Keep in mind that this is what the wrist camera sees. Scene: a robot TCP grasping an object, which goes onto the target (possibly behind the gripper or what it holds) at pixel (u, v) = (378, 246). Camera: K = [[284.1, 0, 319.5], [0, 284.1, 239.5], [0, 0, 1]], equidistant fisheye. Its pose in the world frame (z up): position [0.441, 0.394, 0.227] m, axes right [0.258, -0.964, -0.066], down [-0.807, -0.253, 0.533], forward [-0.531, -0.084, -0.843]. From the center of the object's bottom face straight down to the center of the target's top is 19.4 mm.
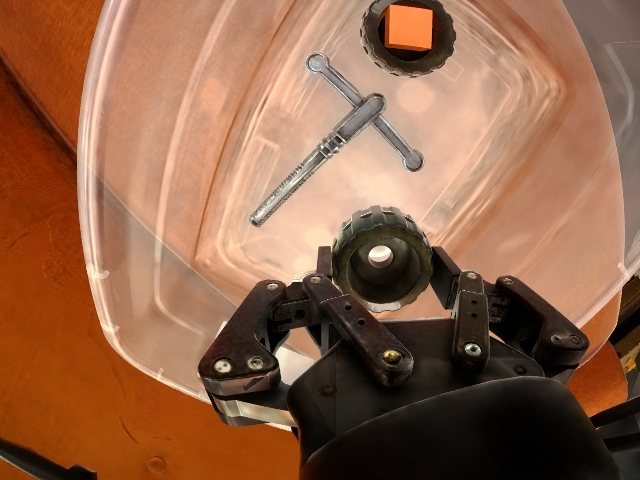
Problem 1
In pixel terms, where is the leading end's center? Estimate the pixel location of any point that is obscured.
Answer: (379, 250)
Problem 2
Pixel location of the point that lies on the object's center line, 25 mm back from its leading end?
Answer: (383, 268)
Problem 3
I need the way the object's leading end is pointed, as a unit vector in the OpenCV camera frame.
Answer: [0.10, -0.37, 0.93]
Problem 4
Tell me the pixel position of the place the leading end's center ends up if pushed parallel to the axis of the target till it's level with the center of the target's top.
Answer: (376, 234)
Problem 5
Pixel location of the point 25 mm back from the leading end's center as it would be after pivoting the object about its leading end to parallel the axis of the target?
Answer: (383, 275)
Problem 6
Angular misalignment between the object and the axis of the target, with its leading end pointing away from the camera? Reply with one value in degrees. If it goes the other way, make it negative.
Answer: 11
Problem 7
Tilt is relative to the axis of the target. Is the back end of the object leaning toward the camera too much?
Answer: Yes
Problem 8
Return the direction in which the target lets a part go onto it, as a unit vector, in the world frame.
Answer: [0.00, 0.00, -1.00]
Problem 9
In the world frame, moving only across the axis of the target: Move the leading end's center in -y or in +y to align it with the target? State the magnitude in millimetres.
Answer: -y, 5.1 mm
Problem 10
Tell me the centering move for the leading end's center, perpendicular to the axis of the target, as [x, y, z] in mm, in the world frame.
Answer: [-8.3, -5.1, 0.0]
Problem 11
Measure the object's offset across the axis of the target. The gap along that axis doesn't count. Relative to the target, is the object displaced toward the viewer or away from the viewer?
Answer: Toward the viewer
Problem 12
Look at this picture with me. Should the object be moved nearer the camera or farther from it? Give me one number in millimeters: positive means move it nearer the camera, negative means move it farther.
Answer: -9.7 mm
